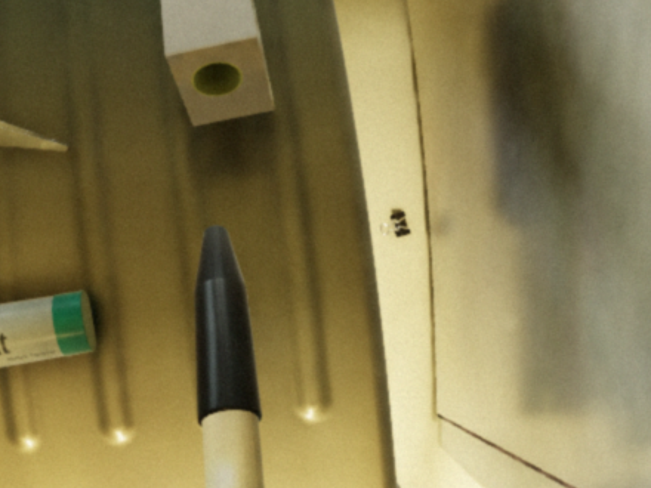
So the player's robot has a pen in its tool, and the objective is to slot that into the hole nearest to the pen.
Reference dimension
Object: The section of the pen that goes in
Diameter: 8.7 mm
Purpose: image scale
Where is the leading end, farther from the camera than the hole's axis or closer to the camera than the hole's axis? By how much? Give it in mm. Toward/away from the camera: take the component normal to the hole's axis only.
5.1 mm closer
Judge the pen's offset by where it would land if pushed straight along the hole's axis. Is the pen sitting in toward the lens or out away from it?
in
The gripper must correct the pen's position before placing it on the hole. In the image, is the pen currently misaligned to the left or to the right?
To the left
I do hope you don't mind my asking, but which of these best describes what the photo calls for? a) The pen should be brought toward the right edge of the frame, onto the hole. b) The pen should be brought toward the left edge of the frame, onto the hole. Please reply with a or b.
a
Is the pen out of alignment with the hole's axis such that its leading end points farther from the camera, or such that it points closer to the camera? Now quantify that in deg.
7° farther
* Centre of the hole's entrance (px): [217, 79]
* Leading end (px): [215, 231]
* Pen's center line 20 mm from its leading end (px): [223, 336]
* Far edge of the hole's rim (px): [218, 95]
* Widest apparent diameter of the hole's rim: 48 px
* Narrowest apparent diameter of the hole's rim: 32 px
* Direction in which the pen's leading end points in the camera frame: [-0.04, -0.83, 0.55]
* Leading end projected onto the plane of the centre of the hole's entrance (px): [197, 64]
